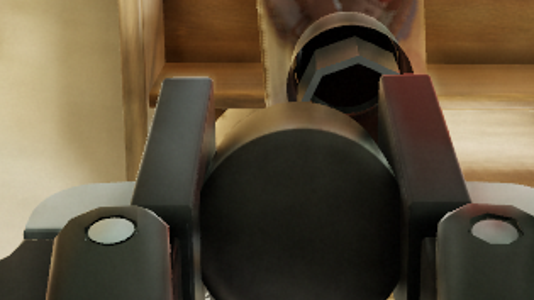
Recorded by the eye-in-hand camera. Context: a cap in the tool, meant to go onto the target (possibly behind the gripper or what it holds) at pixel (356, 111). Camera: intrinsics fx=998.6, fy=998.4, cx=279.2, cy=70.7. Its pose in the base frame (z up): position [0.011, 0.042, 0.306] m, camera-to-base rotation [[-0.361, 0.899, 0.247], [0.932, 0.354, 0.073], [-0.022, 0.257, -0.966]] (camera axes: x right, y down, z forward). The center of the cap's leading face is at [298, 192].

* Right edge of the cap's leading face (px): [390, 183]
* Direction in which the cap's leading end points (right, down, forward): [0.01, -0.16, 0.99]
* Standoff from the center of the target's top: 45.2 mm
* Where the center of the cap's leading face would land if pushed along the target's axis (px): [299, 100]
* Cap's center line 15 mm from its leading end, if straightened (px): [298, 236]

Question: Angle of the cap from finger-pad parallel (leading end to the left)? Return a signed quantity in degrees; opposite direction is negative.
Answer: -0.3

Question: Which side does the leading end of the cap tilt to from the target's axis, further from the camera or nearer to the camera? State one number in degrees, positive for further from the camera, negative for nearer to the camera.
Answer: 5.6

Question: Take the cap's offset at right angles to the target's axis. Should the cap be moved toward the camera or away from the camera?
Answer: away from the camera

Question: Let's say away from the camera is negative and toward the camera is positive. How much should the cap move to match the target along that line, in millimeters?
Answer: -3.1 mm

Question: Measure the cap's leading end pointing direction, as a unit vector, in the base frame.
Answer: [0.10, 0.02, -1.00]

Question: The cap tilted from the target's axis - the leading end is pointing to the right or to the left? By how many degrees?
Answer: 1.3° left

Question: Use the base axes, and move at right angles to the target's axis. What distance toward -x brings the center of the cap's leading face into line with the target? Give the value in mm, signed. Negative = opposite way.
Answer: 1.9

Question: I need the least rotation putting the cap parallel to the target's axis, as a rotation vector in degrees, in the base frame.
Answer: [-1, 6, 0]

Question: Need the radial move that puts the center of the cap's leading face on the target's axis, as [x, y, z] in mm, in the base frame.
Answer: [-1.9, 10.6, 0.0]

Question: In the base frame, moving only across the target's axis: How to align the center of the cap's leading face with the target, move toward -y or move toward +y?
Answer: +y
